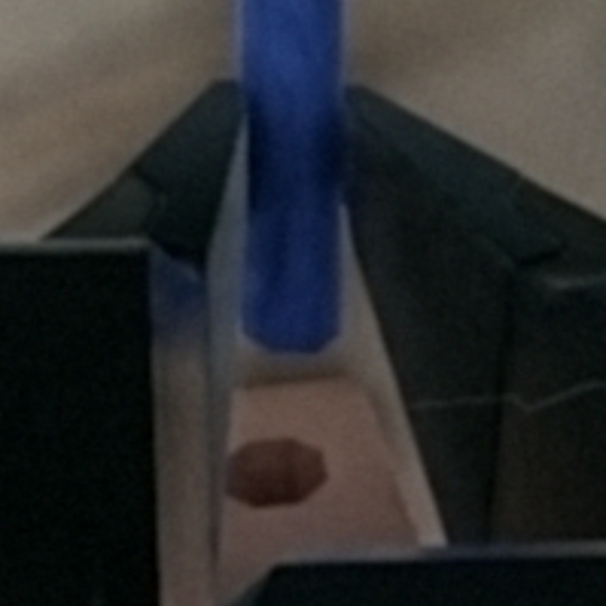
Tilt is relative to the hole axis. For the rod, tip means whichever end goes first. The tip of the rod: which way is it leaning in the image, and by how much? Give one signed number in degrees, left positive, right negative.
7°
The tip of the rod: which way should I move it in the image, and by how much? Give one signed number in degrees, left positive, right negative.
-7°
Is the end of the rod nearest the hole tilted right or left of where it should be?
left
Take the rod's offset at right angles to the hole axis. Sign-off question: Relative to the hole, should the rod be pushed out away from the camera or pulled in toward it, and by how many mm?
Out away from the camera, 4.0 mm
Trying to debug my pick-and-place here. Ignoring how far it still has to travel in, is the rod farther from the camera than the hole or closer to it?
Closer
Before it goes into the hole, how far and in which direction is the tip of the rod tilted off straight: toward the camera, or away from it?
11° away from the camera
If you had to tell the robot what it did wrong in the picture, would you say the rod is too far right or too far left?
I'd say it's too far right.
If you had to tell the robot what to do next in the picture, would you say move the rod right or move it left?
I'd say move it left.
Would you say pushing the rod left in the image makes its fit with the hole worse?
No
